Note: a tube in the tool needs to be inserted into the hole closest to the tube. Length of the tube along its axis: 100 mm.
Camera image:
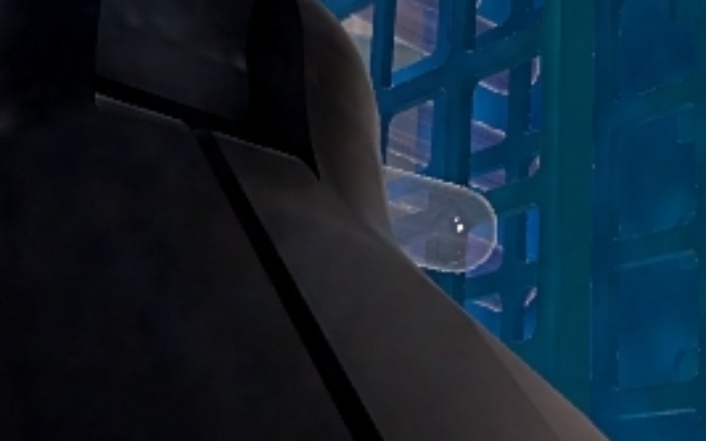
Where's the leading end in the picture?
[488, 237]
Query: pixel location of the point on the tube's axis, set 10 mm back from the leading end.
[429, 222]
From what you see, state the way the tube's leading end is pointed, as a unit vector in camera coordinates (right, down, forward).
[0.87, 0.26, 0.42]
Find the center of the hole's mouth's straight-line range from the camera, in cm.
22.1 cm
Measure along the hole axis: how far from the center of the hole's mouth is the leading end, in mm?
2.4 mm
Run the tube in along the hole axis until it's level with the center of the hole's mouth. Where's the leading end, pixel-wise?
[502, 241]
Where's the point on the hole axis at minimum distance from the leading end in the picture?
[479, 275]
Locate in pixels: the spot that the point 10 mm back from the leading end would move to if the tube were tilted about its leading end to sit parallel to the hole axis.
[430, 222]
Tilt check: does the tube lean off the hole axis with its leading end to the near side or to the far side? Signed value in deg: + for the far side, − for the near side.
-1
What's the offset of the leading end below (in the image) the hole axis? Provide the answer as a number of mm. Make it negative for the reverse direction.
-5.3
